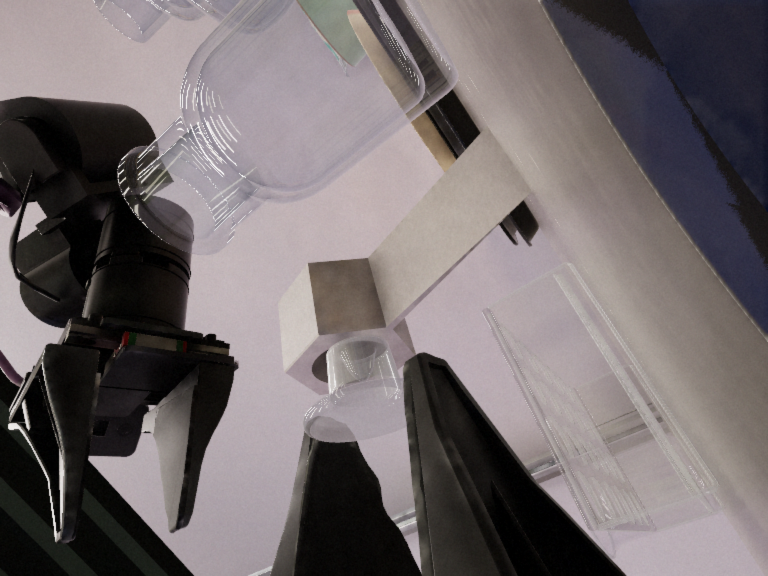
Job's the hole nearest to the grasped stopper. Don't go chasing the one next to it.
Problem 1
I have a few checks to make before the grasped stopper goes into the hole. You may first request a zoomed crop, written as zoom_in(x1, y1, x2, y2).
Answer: zoom_in(240, 270, 470, 500)
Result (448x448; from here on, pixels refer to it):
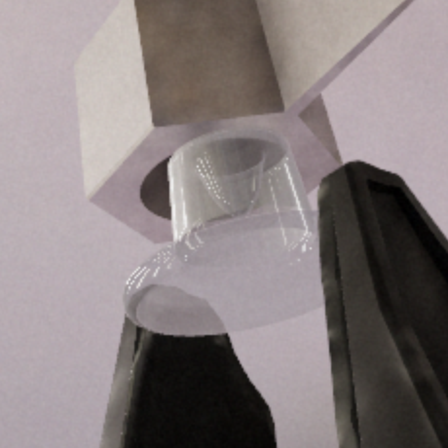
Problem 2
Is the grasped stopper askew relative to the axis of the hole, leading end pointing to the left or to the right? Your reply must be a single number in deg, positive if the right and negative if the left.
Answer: 0.0
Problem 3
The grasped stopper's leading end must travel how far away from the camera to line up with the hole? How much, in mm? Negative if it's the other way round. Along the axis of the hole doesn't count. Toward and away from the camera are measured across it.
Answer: 12.7
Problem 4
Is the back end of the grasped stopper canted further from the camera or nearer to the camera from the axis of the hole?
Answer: further
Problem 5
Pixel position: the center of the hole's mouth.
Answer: (218, 182)
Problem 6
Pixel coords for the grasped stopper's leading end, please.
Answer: (229, 157)
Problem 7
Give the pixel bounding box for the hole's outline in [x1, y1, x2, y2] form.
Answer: [139, 137, 295, 222]
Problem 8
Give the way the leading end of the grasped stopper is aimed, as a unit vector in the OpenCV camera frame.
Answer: [-0.22, -0.80, 0.55]
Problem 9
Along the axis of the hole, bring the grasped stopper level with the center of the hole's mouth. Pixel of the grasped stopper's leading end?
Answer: (225, 141)
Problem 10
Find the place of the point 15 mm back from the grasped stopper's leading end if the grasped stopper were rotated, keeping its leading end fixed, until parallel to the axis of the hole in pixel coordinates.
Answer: (246, 240)
